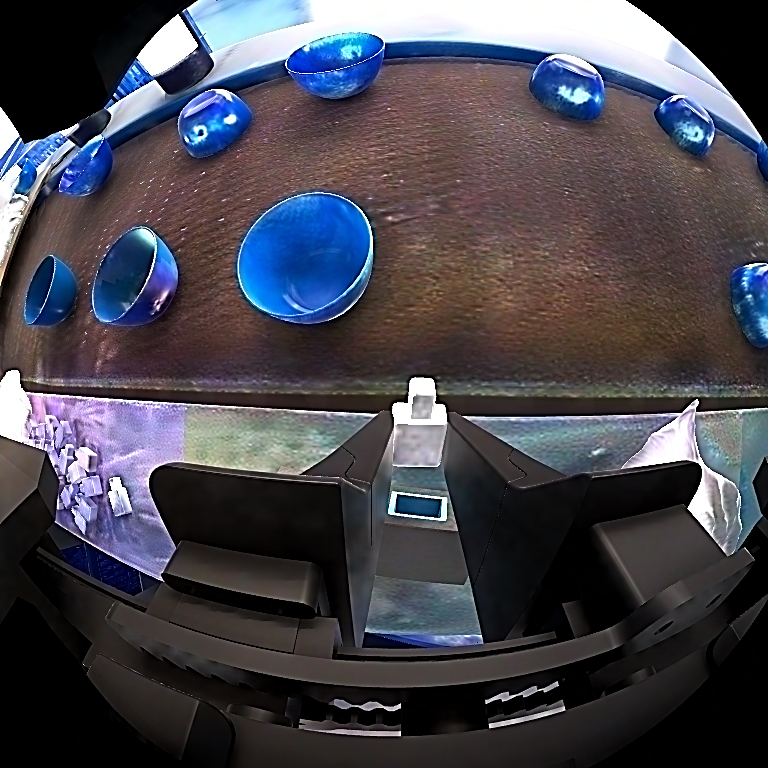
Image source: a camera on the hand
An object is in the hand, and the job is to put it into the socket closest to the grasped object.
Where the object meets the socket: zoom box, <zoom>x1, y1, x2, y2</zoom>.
<zoom>350, 370, 570, 590</zoom>
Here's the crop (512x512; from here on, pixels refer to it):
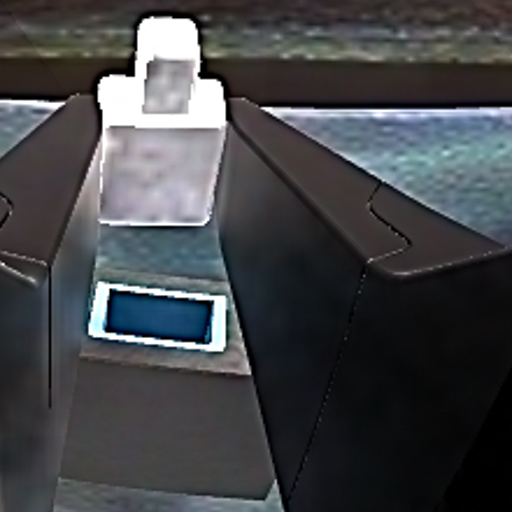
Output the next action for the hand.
Swing the object's rear end 9 deg to the far side, pivoting on its leading end. Twist it 7 deg clockwise, as seen from its rear end. Shift the object 0.4 cm right and 0.3 cm to the near side. Then slide it straight in.
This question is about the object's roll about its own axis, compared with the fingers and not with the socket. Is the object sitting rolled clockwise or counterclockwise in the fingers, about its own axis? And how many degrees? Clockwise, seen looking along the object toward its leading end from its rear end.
clockwise, 1 deg
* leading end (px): (150, 204)
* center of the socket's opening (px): (159, 316)
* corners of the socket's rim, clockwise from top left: (109, 288), (213, 300), (211, 345), (101, 331)
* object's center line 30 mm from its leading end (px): (169, 51)
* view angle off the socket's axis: 41 deg
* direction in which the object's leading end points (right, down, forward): [-0.02, 0.79, 0.61]
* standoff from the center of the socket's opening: 2.2 cm
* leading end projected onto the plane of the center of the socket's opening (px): (138, 300)
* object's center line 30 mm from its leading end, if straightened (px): (170, 30)
